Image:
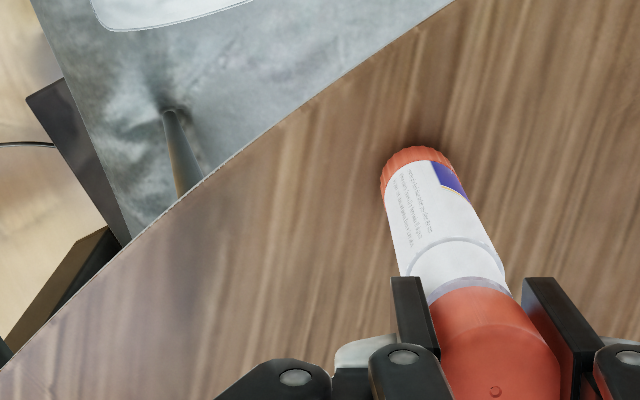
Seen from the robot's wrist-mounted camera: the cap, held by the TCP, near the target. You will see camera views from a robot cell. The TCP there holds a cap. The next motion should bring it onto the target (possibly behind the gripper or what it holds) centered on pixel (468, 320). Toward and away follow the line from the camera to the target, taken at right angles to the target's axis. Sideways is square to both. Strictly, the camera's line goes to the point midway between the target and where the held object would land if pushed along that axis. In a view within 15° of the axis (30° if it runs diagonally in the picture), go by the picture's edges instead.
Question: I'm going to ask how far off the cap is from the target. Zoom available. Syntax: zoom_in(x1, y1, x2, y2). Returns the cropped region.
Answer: zoom_in(360, 180, 580, 400)
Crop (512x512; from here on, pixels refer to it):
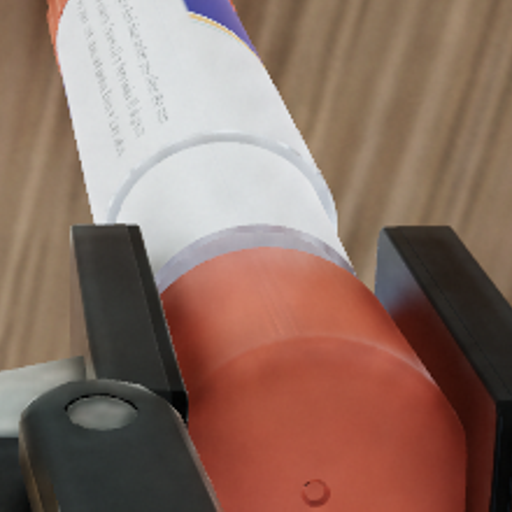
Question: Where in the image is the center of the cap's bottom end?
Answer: (264, 378)
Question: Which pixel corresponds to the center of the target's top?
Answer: (251, 328)
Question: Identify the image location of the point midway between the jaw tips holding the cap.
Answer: (254, 318)
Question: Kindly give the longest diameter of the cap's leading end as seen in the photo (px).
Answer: 277
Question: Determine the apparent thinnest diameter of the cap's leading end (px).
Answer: 259
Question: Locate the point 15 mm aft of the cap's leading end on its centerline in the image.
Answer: (292, 440)
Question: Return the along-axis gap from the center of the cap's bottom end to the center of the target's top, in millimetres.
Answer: 4.7
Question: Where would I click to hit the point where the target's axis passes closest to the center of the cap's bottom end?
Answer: (260, 352)
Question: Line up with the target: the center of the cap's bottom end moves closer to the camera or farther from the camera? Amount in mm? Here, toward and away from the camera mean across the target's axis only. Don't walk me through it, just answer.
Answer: 2.9 mm closer
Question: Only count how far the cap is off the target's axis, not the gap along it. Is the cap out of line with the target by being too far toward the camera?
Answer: No
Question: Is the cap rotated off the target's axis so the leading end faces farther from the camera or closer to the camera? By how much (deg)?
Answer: 11 degrees farther
